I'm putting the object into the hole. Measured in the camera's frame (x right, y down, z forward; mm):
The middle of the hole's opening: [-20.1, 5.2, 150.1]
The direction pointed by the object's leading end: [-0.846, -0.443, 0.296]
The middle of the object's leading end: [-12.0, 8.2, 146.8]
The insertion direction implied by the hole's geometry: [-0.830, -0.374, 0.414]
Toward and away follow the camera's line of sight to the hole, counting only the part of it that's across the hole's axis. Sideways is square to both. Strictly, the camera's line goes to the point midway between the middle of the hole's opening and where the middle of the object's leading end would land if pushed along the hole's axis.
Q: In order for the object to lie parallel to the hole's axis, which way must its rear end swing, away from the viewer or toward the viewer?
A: toward
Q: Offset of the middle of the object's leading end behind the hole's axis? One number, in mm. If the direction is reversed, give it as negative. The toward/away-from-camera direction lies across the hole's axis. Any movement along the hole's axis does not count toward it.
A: +0.5
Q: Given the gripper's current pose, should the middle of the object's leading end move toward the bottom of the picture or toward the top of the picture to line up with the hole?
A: down
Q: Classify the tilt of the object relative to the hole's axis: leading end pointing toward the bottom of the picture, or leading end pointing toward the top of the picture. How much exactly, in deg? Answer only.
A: up, 2°
